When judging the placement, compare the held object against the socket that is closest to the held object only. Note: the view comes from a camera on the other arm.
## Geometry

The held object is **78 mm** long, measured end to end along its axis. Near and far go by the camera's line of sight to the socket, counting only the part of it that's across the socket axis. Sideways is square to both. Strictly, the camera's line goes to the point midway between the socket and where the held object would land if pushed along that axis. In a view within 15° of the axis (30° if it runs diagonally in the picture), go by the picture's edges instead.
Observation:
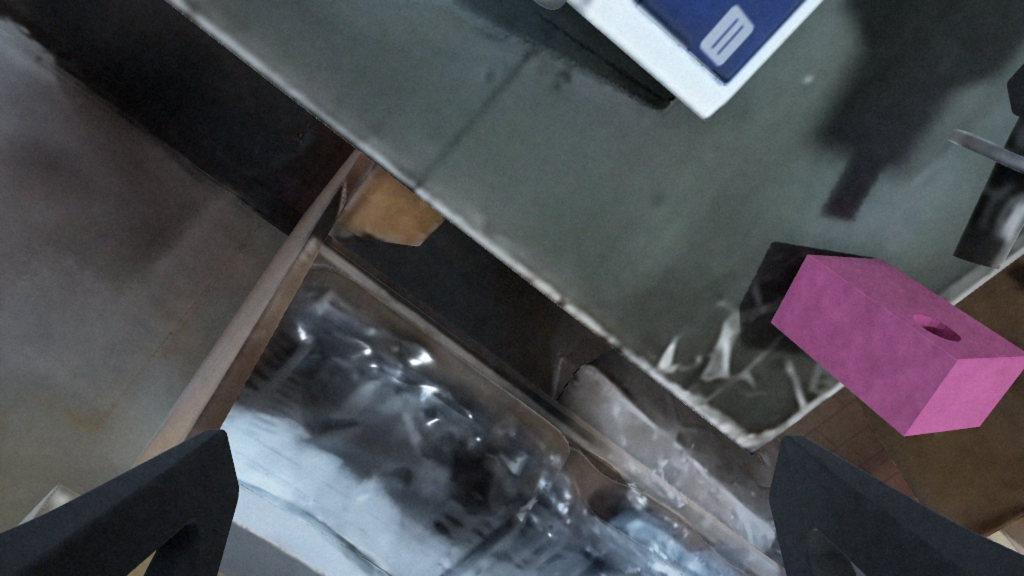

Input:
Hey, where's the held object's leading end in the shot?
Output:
(975, 262)
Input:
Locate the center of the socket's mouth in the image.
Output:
(937, 327)
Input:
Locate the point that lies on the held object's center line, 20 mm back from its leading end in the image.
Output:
(1000, 212)
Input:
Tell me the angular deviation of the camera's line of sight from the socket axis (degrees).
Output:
73
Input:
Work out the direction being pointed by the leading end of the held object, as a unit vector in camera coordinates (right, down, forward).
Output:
[-0.25, 0.92, 0.31]
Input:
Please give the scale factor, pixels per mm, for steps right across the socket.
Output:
2.8
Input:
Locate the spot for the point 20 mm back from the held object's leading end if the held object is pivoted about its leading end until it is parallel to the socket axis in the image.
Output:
(1007, 215)
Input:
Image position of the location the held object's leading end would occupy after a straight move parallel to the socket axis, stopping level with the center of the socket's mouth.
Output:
(932, 326)
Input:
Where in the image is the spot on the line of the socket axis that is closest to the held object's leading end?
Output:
(980, 263)
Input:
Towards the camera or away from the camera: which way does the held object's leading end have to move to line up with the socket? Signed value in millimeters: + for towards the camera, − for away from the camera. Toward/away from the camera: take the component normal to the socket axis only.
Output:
-1
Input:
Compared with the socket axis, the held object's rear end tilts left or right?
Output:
Left
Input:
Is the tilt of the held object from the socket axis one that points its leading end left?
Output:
No
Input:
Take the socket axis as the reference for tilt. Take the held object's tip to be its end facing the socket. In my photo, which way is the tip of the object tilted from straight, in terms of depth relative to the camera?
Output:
Toward the camera
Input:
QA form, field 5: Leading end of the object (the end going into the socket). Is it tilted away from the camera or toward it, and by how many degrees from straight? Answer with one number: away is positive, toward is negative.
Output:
-7°
